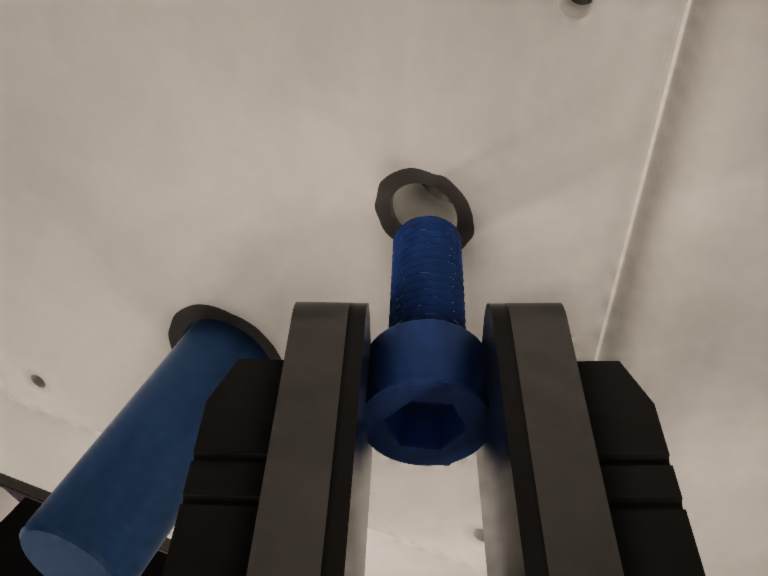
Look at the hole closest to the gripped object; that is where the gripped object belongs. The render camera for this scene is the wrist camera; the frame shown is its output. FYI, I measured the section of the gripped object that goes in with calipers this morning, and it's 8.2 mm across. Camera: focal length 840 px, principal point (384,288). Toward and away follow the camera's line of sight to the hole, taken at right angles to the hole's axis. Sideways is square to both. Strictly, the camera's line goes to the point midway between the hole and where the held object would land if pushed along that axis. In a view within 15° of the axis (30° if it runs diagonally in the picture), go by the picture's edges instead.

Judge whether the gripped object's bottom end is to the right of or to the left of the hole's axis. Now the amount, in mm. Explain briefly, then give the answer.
Leading end at (427,240), hole at (423,214)
Gap along the axis ≈ 4.3 mm
Pushed straight in, it lands at (438,221)
Its miss has a component of 16.7 px to the right
Scale that way ≈ 8.08 px/mm
Offset = 16.7 / 8.08 = 2.1 mm
Final answer: 2.1 mm right
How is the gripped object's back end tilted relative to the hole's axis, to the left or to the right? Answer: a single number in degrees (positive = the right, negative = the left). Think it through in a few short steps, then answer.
Leading end at (427,240)
20 mm back along its center line: (425,360)
If it were straight, that would be at (362,347)
The difference has a component of 60.1 px to the right
At about 9.77 px/mm, that's 60.1 / 9.77 = 6.2 mm
Its back end leans asin(6.2 / 20) = 18° that way, so its leading end points to the left
Final answer: 18
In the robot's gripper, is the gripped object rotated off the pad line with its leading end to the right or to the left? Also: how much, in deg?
1 degree right
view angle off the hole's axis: 39 degrees
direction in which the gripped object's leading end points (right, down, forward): [0.04, -0.65, 0.76]
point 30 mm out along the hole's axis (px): (321,375)
